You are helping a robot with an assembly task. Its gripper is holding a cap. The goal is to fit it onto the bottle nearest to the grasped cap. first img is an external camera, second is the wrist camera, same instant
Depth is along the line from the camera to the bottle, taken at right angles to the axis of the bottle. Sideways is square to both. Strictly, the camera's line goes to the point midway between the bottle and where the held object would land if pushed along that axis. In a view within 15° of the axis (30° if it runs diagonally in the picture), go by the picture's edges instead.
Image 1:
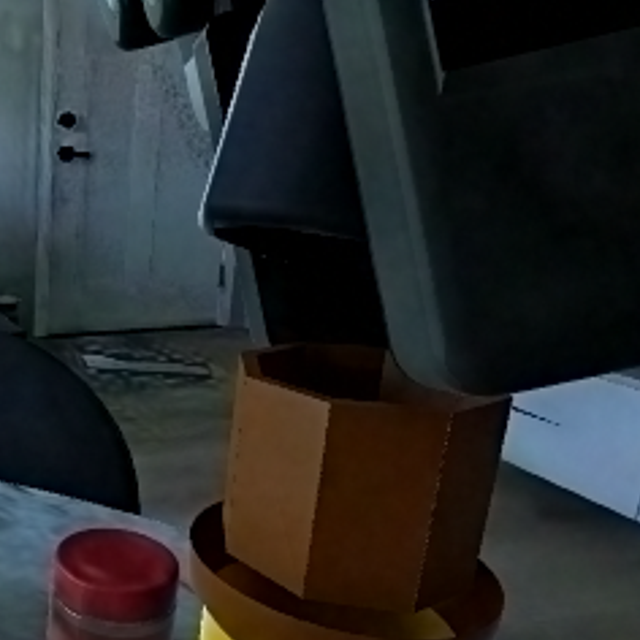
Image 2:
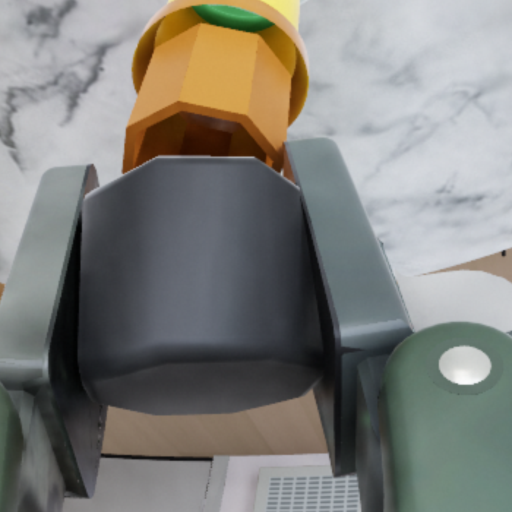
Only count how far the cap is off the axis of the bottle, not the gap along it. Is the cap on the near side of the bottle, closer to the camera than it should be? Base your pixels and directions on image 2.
Yes
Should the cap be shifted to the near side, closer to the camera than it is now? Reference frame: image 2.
No
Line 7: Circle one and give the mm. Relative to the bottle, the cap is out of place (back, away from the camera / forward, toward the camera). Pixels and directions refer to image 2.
Forward, toward the camera, 3 mm
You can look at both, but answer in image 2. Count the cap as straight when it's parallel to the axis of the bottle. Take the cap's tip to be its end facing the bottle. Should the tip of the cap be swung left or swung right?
It should be swung right.
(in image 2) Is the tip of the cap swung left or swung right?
It's swung left.
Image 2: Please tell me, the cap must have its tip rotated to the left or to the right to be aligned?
To the right.
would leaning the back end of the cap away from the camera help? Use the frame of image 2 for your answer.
no
